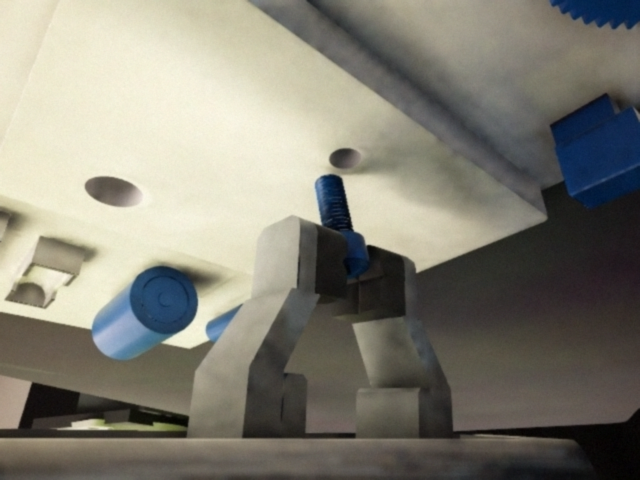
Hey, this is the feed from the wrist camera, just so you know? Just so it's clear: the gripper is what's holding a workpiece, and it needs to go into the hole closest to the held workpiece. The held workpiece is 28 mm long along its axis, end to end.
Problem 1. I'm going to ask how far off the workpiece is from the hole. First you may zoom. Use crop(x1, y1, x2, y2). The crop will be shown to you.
crop(290, 120, 430, 260)
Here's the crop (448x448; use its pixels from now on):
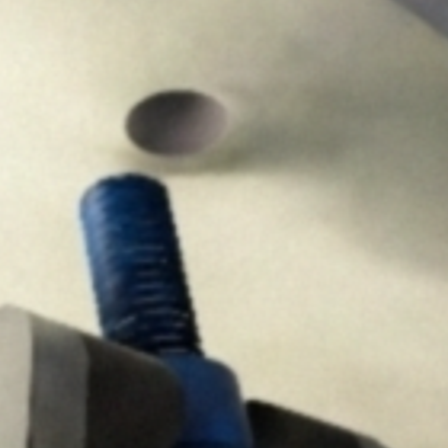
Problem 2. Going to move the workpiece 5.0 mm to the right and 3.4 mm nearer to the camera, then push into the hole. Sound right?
Not yet. Tilt the workpiece's tail end 8 deg to the left, pivoting on its leading end. Then make that move, and slide it straight in.
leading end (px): (123, 198)
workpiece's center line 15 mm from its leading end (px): (151, 341)
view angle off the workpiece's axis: 53 deg
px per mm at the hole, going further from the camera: 7.2
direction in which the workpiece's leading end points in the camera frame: [-0.15, -0.85, 0.50]
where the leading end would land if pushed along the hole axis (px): (122, 151)
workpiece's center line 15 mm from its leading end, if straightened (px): (125, 345)
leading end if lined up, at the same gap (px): (179, 173)
